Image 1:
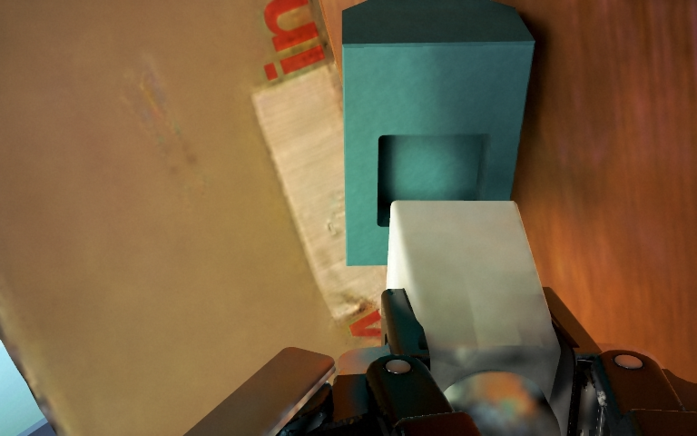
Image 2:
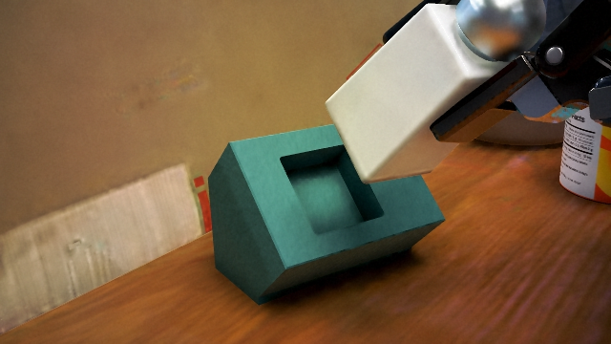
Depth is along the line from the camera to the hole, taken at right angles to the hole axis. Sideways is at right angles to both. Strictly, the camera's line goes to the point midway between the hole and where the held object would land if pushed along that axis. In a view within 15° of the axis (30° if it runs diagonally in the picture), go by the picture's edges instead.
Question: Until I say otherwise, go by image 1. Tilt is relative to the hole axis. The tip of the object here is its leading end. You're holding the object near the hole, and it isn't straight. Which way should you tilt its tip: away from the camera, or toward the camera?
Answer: toward
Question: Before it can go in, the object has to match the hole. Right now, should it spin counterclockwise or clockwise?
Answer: counterclockwise
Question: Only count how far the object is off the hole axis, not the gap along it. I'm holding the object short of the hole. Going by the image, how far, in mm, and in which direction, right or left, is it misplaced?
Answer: 0.6 mm, right
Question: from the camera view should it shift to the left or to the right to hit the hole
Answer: to the left
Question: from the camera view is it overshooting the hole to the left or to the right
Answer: to the right
